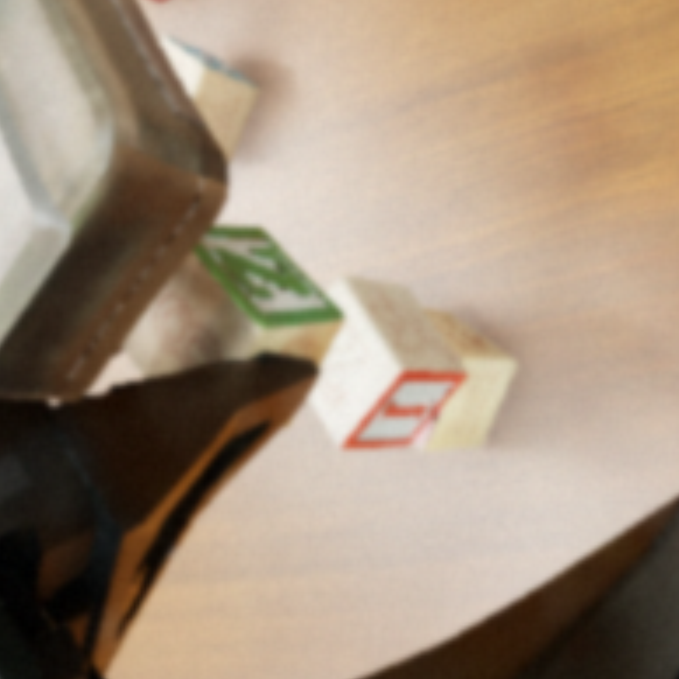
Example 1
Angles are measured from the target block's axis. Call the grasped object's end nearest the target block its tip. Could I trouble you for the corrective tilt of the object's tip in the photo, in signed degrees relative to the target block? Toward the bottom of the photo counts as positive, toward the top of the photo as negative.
+7.5°

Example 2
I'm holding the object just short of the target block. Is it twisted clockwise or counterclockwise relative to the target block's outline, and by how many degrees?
Counterclockwise, 9.3 degrees.

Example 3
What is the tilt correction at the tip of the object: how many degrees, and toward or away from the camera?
5.8° toward the camera

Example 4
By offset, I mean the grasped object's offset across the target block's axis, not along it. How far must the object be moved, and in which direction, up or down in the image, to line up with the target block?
6.7 mm down

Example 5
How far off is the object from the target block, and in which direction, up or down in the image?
6.7 mm up

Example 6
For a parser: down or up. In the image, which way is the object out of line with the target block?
up

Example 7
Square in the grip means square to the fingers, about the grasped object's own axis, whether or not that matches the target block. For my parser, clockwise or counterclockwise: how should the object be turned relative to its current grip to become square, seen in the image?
clockwise

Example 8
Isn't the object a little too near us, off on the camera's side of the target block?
Yes

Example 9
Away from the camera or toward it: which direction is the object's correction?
Away from the camera.
